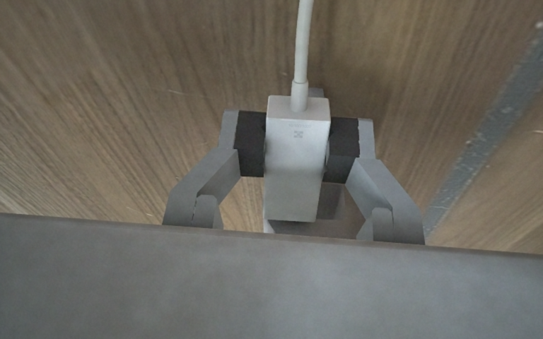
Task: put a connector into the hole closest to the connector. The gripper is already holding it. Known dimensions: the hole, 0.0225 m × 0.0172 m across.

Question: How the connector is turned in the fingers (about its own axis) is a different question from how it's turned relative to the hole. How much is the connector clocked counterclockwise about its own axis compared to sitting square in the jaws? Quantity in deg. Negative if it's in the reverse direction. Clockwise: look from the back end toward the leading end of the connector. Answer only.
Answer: 1

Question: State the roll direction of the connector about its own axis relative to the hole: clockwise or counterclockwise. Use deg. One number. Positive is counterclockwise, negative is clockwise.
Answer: -1

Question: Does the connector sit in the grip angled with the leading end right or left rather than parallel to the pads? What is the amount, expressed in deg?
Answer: Right, 1 deg

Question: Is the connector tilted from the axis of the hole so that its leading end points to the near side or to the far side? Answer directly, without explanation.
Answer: Near side

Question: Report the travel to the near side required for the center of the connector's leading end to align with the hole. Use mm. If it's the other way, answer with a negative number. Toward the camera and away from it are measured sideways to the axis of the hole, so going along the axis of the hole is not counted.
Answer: -6.5

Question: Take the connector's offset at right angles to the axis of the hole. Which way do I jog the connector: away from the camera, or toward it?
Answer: away

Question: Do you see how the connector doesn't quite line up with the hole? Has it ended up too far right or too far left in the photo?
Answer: It's ended up too far left.

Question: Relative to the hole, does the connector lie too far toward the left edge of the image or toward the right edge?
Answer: It lies too far toward the left edge.
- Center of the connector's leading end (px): [289, 206]
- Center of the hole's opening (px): [318, 201]
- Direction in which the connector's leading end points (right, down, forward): [-0.02, 0.73, 0.69]
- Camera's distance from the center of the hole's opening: 16.1 cm
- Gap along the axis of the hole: 2.8 mm
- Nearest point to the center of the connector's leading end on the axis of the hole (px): [318, 197]
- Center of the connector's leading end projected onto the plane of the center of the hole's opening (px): [289, 210]
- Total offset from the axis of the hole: 13.3 mm
